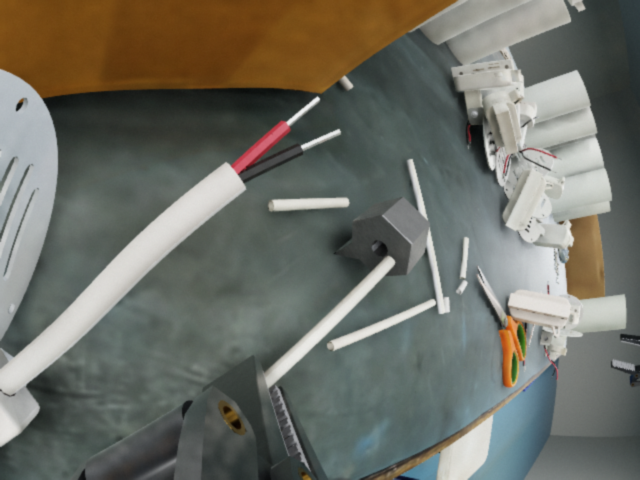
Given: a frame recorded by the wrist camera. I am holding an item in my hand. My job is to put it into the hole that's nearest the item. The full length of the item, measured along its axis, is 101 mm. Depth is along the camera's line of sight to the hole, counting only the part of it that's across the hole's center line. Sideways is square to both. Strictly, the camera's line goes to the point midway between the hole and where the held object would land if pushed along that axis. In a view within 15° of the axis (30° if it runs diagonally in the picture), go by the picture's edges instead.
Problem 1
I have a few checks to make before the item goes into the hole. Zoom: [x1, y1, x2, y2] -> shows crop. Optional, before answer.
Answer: [340, 220, 440, 320]
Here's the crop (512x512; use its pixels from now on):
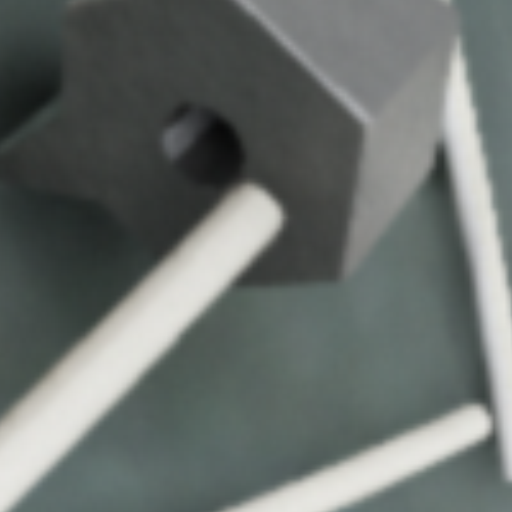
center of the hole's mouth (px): (202, 145)
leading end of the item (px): (257, 207)
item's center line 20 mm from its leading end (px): (113, 355)
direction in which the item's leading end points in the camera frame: [0.69, -0.56, 0.46]
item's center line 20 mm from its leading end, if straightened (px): (136, 341)
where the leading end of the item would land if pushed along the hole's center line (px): (265, 199)
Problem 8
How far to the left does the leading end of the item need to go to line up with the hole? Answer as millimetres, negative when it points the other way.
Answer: 7
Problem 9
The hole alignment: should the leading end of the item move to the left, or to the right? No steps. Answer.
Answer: left
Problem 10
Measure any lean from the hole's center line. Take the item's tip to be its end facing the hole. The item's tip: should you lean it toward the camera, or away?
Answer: away
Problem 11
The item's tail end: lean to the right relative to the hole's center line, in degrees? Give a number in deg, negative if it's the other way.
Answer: -1.1
